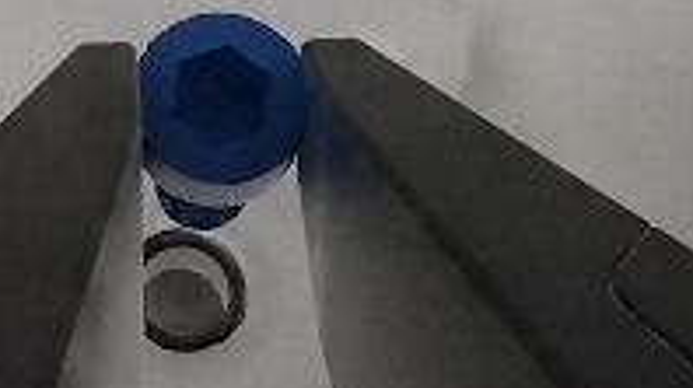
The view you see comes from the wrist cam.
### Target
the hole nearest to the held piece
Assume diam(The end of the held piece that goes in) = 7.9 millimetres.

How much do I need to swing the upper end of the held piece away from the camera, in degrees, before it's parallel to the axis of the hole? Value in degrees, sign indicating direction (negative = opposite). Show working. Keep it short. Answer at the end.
If it were straight, the held piece would be seen about 19° from end-on
It's seen about 13° from end-on
Its upper end leans 19 - 13 = 6° closer to the camera, so its bottom points farther from the camera
So: 6

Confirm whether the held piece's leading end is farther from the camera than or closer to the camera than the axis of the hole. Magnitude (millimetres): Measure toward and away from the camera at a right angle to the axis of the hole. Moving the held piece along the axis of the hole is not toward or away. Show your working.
Bottom at [201, 185], hole at [183, 289]
Gap along the axis ≈ 28.1 mm
Pushed straight in, it lands at [187, 274]
Its miss has a component of 16.1 px farther from the camera
Scale that way ≈ 9.7 px/mm
Offset = 16.1 / 9.7 = 1.7 mm
So: 1.7 mm farther
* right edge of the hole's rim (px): [229, 298]
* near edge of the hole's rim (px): [176, 335]
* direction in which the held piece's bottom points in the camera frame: [0.04, 0.37, 0.93]
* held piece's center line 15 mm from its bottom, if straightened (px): [211, 122]
